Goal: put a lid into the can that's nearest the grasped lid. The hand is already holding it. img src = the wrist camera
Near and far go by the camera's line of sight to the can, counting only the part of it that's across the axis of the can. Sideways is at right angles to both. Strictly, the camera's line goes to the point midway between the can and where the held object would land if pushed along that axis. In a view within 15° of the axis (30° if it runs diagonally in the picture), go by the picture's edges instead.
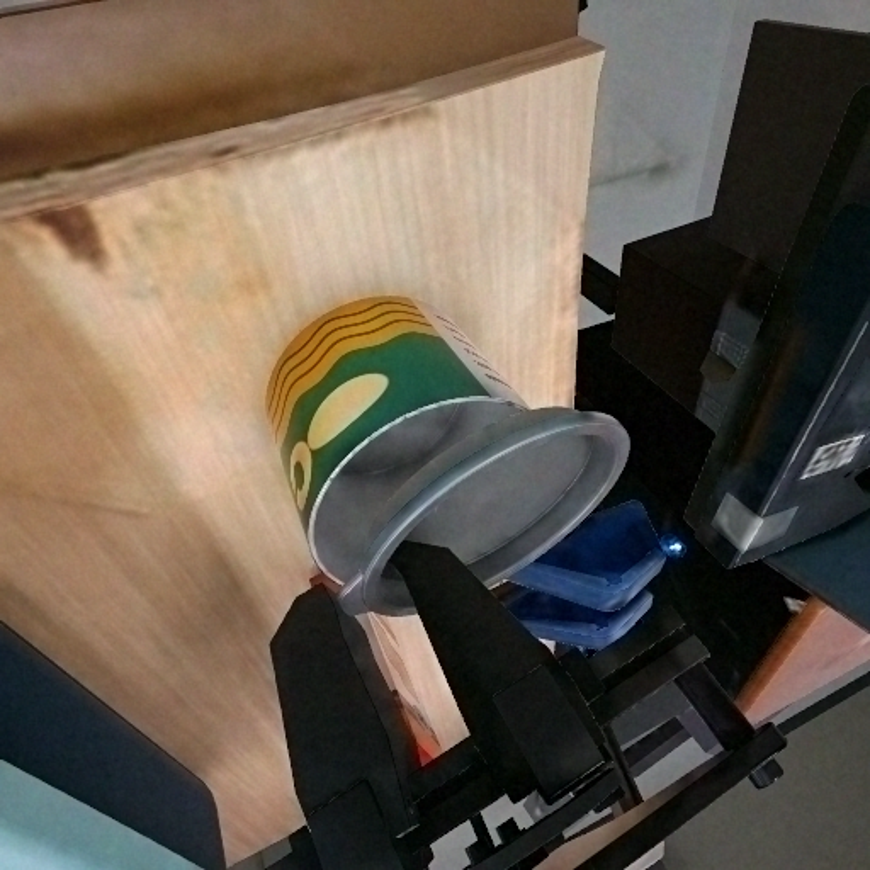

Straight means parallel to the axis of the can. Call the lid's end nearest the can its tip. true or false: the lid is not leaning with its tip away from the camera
true
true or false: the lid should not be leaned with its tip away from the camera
false
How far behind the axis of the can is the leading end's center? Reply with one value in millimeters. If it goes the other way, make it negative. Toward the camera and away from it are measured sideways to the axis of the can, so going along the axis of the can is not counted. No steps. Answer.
-5.9
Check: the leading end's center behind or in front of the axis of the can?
In front
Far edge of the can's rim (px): [477, 562]
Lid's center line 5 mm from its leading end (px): [494, 516]
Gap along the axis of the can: 9.3 mm
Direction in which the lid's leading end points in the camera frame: [-0.47, -0.72, 0.51]
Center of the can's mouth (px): [439, 506]
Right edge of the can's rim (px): [546, 438]
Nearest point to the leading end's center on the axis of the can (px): [455, 533]
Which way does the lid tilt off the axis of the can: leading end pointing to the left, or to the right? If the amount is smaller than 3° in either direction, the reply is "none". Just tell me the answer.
none
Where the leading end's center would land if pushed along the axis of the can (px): [464, 472]
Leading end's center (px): [482, 498]
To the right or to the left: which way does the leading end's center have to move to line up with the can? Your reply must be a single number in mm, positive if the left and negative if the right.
9.5
